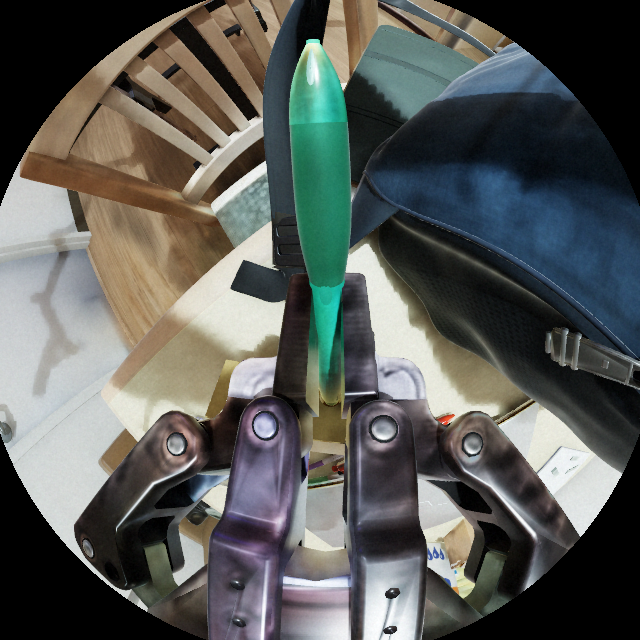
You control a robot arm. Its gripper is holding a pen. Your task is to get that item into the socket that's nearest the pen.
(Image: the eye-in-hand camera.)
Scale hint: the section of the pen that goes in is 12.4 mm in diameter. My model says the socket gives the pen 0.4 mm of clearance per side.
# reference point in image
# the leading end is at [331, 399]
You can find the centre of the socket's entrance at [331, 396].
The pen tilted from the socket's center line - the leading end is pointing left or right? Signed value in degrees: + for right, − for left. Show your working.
Leading end at [331, 399]
50 mm back along its center line: [329, 352]
If it were straight, that would be at [330, 352]
The difference has a component of 0.6 px left
At about 2.6 px/mm, that's 0.6 / 2.6 = 0.2 mm
Its tail end leans asin(0.2 / 50) = 0° that way
Final answer: 0
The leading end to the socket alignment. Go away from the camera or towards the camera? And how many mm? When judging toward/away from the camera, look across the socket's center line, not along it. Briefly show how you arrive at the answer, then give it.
Leading end at [331, 399], socket at [331, 396]
Gap along the axis ≈ 3.7 mm
Pushed straight in, it lands at [331, 402]
Its miss has a component of 5.8 px towards the camera
Scale that way ≈ 1.56 px/mm
Offset = 5.8 / 1.56 = 3.7 mm
Final answer: away, 3.7 mm
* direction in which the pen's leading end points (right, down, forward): [0.05, 0.66, 0.75]
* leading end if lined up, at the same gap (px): [330, 393]
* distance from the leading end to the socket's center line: 3.7 mm
